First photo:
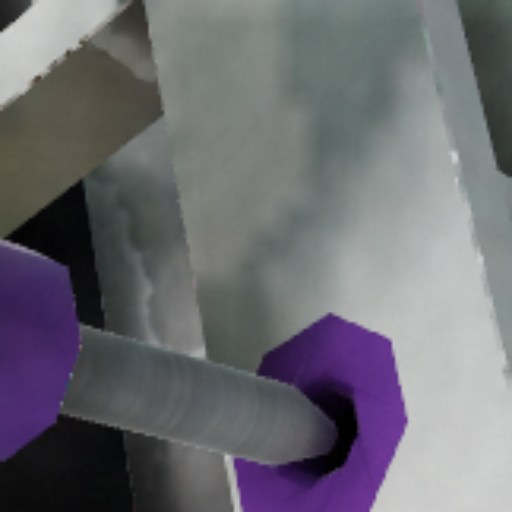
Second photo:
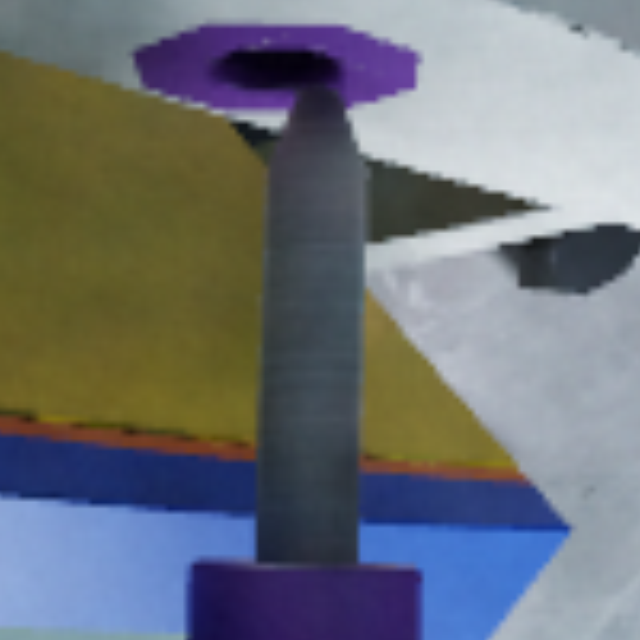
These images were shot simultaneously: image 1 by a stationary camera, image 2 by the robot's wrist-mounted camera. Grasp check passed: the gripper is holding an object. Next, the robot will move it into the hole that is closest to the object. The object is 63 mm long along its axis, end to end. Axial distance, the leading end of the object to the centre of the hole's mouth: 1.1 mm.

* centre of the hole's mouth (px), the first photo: [315, 431]
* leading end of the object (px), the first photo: [327, 437]
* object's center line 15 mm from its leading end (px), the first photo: [173, 396]
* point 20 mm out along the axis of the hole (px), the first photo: [119, 357]
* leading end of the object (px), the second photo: [319, 88]
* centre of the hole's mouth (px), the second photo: [277, 70]
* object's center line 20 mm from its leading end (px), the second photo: [309, 423]
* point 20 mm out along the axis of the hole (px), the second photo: [273, 401]
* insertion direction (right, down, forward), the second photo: [-0.01, -0.92, 0.39]
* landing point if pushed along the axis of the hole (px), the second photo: [319, 71]
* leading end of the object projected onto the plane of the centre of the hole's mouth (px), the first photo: [337, 441]

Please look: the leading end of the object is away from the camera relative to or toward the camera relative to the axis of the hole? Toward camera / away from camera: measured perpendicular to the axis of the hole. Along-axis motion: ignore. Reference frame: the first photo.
toward

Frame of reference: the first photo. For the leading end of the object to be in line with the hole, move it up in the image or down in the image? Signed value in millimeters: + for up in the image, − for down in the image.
0.2

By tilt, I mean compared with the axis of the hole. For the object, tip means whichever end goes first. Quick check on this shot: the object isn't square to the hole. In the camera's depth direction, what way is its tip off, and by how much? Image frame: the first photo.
Toward the camera, 1.8°

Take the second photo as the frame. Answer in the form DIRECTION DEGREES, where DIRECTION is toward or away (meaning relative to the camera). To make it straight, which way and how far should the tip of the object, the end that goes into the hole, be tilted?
away 4.1

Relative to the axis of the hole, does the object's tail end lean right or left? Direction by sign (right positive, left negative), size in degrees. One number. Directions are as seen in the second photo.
-1.5

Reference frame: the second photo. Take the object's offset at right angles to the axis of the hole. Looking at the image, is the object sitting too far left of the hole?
No

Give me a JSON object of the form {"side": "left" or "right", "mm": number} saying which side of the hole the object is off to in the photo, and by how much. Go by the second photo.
{"side": "right", "mm": 2.6}
